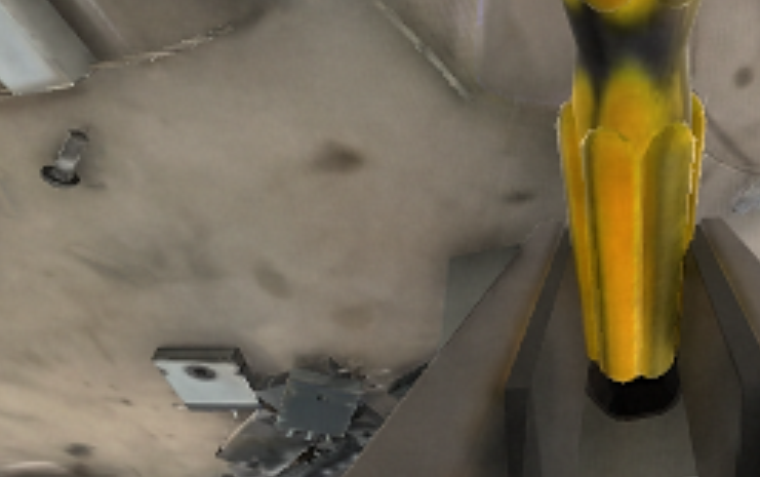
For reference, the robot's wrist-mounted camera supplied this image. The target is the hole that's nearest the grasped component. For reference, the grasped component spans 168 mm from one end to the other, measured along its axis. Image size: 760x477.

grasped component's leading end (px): [632, 351]
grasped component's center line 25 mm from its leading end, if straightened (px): [614, 252]
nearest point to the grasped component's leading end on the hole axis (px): [630, 344]
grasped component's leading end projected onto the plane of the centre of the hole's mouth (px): [638, 381]
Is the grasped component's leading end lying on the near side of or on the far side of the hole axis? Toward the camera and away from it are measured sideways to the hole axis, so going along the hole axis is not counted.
near side
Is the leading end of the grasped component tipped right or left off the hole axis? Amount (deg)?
6° left
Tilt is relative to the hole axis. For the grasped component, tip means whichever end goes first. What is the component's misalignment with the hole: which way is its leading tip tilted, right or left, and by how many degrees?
Left, 6 degrees
